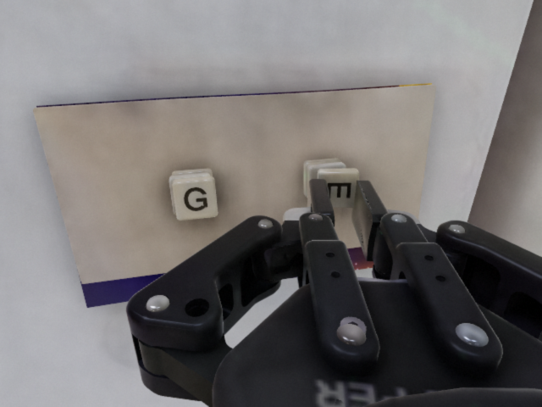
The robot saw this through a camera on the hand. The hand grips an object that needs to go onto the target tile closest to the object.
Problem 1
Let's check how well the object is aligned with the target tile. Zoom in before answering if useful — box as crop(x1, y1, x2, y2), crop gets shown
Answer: crop(280, 160, 380, 260)
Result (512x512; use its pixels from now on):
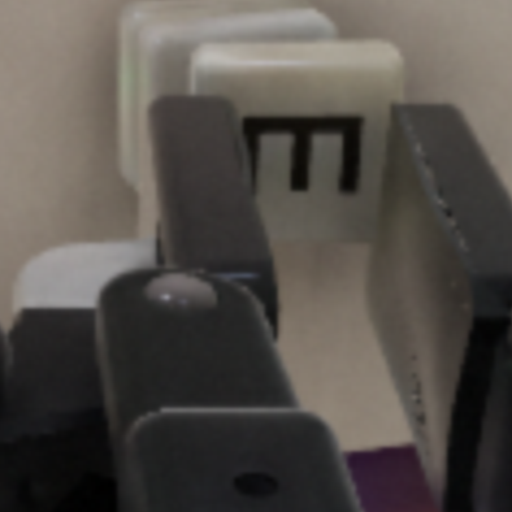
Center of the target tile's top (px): [245, 121]
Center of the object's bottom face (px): [288, 135]
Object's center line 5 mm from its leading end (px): [295, 156]
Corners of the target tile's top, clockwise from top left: [150, 35], [341, 17], [334, 202], [151, 222]
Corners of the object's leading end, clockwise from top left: [190, 41], [398, 39], [382, 224], [184, 226]
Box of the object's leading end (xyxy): [184, 39, 398, 226]
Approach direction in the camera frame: [-0.19, -0.35, 0.92]
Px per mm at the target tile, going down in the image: 9.6
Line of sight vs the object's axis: 24.7 deg
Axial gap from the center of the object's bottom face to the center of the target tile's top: 7 mm
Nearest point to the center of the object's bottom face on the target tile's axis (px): [270, 143]
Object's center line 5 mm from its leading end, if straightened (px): [308, 151]
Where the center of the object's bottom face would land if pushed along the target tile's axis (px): [262, 113]
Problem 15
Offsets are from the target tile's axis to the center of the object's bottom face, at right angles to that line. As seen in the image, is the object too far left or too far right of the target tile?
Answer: Too far right
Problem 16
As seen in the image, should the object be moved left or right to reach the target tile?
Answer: Left
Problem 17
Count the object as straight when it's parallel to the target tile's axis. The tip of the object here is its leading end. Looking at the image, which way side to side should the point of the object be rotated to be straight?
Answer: Left
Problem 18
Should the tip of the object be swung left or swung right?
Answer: It should be swung left.
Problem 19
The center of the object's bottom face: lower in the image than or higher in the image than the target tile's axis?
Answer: Higher
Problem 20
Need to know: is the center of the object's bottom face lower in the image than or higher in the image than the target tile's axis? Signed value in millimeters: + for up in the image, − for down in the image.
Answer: +1
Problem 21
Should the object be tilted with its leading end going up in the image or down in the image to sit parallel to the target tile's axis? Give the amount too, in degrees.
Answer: 5.3 deg down
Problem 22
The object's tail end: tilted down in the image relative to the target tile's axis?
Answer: Yes
